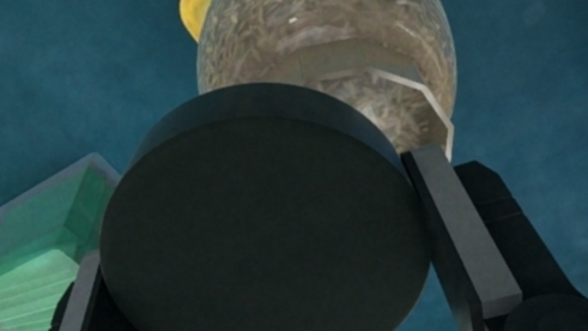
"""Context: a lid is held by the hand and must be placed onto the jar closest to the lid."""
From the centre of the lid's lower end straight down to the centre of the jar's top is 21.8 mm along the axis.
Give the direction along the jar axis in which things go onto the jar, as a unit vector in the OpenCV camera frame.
[-0.01, -0.67, 0.74]

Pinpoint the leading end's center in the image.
x=264, y=217

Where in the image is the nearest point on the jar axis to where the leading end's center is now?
x=357, y=226

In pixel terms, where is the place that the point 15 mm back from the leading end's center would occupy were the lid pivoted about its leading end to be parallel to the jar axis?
x=266, y=268

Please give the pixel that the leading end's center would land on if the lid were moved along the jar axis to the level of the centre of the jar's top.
x=262, y=159

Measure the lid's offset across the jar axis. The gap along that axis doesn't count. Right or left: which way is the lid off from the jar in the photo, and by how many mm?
Left, 20.4 mm

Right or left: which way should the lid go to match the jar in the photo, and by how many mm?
Right, 20.4 mm

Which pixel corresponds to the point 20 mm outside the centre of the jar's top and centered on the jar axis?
x=356, y=221

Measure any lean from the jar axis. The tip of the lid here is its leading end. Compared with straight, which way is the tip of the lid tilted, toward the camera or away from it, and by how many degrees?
Away from the camera, 8.9°

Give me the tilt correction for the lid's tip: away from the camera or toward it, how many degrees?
Toward the camera, 8.9°

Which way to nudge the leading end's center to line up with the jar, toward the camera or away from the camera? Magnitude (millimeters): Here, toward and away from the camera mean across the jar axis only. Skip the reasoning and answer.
Away, 6.9 mm

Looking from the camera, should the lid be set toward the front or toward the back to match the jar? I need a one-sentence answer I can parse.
It should be set toward the back.

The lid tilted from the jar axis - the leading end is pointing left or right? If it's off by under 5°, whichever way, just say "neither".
neither
